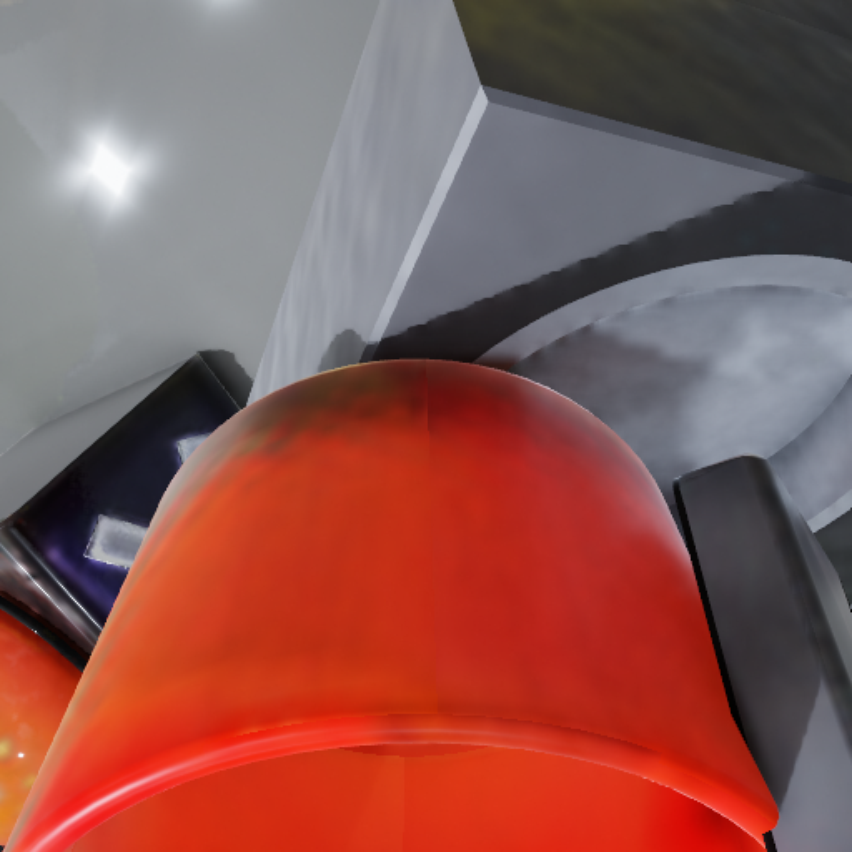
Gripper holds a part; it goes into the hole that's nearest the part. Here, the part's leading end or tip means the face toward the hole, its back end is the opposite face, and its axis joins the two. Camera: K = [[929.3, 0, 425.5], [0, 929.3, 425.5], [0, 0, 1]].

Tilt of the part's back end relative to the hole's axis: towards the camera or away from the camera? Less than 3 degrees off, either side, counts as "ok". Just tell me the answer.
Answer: Towards

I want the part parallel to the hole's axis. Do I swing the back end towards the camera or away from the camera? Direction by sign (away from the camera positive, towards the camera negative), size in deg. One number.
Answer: 21.0

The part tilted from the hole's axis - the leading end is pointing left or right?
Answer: Right

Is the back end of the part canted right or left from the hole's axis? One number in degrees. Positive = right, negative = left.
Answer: -2.4

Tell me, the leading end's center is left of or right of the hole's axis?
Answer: Left

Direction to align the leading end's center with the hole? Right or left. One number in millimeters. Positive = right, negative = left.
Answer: 29.2

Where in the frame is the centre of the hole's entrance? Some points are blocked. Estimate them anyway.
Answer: (662, 469)

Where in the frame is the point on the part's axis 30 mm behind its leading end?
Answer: (414, 832)

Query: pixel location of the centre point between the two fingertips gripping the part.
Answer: (434, 600)

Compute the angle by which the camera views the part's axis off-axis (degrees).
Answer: 41.0 degrees

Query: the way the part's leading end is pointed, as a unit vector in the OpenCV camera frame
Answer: [-0.02, -0.53, 0.85]

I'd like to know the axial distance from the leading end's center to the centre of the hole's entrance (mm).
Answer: 9.0 mm

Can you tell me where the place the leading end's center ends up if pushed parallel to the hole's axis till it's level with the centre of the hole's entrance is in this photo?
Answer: (400, 505)
